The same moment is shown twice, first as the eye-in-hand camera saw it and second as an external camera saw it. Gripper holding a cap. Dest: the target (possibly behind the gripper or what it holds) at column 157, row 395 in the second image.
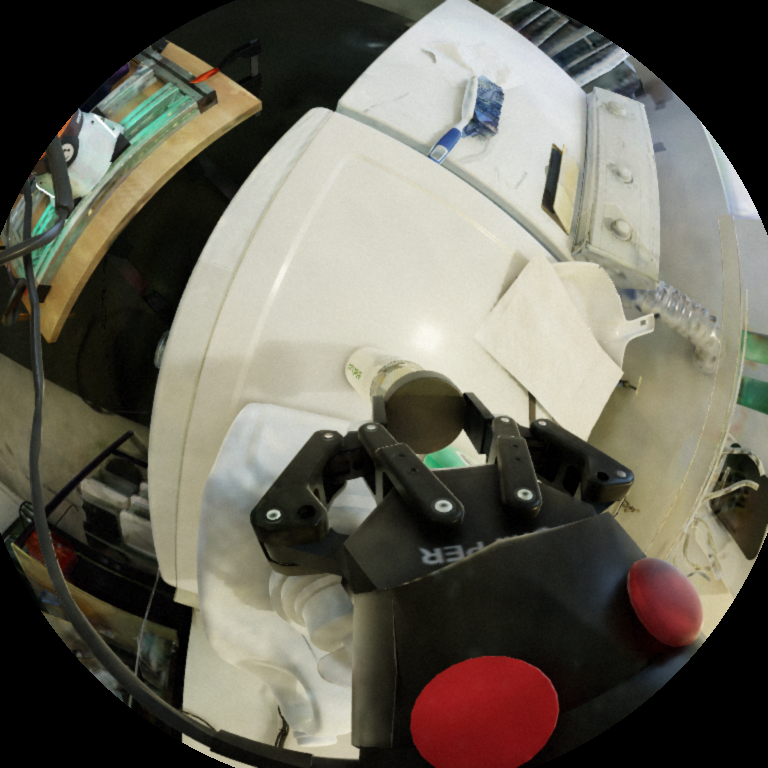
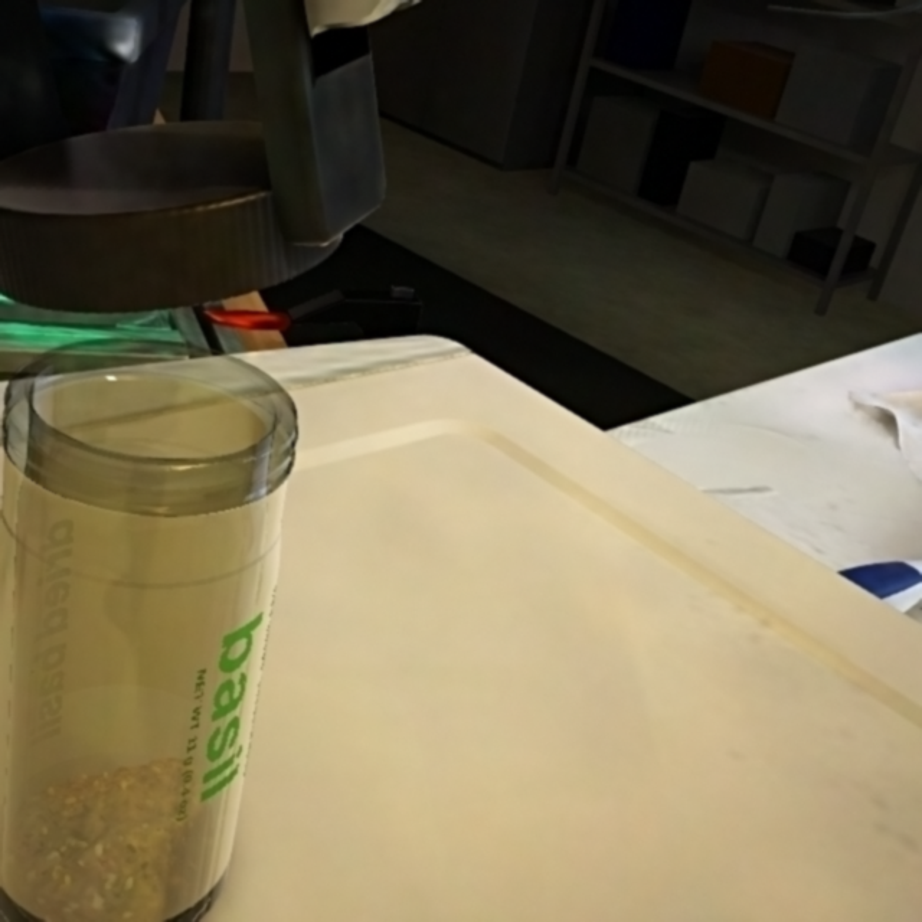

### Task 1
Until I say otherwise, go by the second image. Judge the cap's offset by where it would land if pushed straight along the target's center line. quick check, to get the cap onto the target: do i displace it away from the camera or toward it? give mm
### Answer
away from the camera, 3 mm

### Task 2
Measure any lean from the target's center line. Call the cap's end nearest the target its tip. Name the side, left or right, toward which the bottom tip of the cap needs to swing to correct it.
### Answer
left

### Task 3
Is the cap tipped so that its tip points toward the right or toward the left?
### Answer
Its tip points toward the right.

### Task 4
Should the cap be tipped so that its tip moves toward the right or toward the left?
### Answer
Its tip should move toward the left.
